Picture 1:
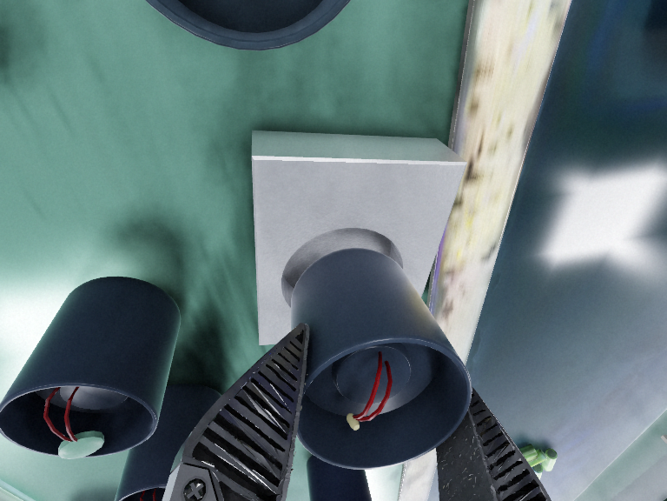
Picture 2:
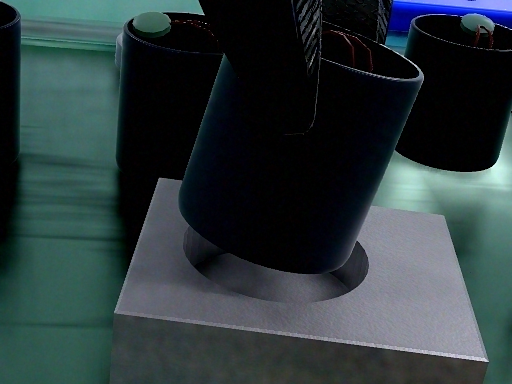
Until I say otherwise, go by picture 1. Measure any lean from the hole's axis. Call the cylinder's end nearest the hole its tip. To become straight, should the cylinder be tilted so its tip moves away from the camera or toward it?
It should be tilted so its tip moves toward the camera.
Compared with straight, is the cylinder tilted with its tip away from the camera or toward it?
It's tilted with its tip away from the camera.
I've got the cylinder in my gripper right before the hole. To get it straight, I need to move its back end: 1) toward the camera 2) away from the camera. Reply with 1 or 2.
2
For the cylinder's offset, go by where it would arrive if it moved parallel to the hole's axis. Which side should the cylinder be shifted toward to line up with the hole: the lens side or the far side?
the lens side
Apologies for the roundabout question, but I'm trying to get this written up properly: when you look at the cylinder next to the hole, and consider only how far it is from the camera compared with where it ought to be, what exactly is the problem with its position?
It's too far from the camera
